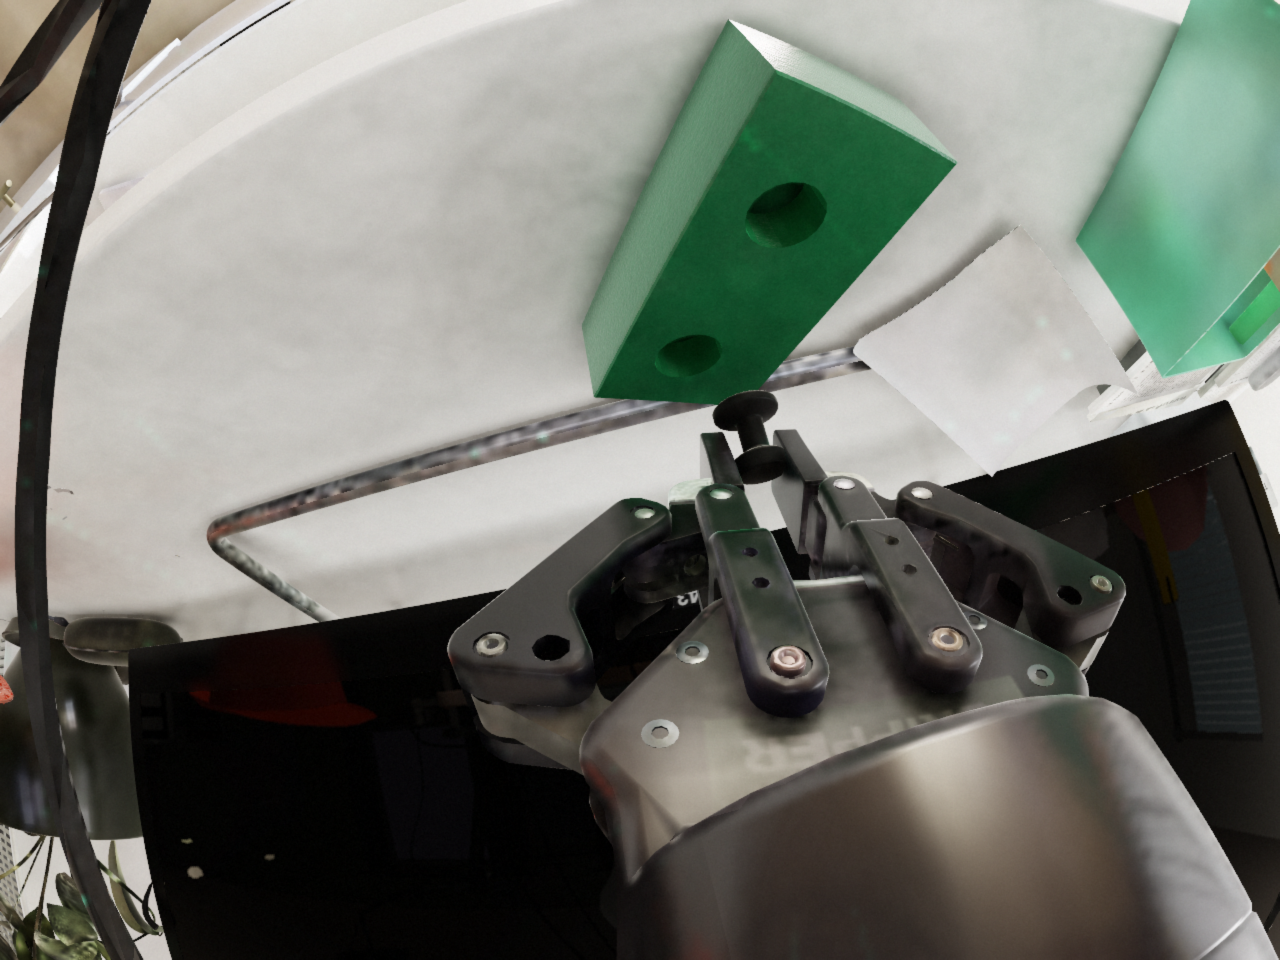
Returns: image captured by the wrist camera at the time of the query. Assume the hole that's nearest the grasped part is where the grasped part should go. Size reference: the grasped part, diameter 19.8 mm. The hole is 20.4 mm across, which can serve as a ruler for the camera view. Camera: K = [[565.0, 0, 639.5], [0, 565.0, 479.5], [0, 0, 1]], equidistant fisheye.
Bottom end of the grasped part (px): [744, 406]
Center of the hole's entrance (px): [688, 356]
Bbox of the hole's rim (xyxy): [655, 334, 721, 377]
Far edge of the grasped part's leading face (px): [747, 420]
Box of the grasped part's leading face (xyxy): [711, 388, 776, 422]
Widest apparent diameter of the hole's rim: 69 px
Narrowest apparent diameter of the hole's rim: 39 px
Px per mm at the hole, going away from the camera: 1.9
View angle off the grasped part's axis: 63.5°
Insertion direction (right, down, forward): [-0.18, -0.89, 0.41]
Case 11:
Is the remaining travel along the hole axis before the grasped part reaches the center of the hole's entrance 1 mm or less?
No
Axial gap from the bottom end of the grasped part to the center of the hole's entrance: 16.1 mm
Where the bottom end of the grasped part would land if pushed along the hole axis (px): [730, 363]
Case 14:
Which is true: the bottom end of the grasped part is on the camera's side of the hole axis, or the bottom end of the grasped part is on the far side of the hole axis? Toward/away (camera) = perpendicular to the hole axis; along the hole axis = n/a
Far side
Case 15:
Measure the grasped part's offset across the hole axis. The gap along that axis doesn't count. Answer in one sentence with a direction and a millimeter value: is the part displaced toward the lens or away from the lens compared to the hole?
It is displaced 9.9 mm away from the lens.
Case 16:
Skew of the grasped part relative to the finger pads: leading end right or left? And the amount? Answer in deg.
8.5° left
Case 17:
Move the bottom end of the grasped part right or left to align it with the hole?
Left
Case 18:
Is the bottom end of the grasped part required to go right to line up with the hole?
No
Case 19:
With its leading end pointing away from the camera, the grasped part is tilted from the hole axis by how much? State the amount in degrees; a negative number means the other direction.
-2.2
